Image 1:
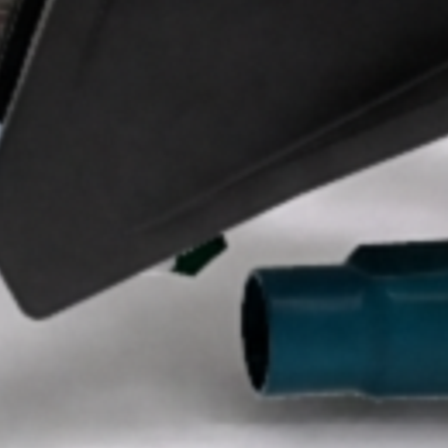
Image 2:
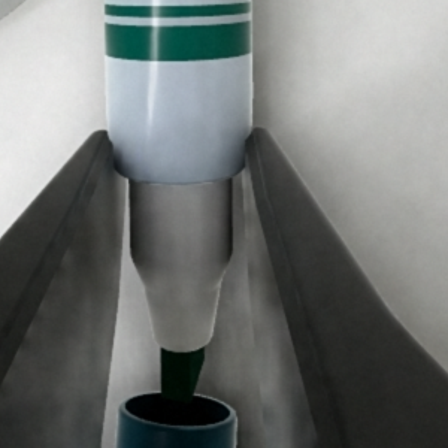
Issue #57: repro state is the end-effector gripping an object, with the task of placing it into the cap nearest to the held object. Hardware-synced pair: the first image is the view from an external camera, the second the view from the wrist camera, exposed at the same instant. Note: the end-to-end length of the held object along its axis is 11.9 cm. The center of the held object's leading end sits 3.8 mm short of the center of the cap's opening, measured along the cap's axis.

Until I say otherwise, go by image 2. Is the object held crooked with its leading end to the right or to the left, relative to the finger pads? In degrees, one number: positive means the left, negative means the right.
1
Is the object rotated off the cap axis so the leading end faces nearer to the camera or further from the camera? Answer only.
Further
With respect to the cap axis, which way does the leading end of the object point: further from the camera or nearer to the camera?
Further
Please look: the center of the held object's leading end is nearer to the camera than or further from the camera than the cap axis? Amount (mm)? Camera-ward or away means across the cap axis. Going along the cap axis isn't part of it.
Nearer, 9.2 mm
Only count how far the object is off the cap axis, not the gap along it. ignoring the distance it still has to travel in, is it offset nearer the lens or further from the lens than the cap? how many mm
nearer the lens, 9.2 mm
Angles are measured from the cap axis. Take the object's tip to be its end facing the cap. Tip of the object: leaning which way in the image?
Right
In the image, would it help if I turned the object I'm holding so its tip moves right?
No
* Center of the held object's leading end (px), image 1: (220, 249)
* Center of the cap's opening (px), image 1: (255, 333)
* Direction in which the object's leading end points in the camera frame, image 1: [0.94, 0.20, 0.28]
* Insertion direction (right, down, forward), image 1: [0.99, -0.05, 0.14]
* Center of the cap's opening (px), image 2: (177, 408)
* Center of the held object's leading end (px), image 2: (180, 392)
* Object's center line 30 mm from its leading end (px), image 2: (177, 104)
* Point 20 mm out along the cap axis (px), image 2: (187, 219)
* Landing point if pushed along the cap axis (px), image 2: (178, 435)
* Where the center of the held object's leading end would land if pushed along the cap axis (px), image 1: (255, 248)
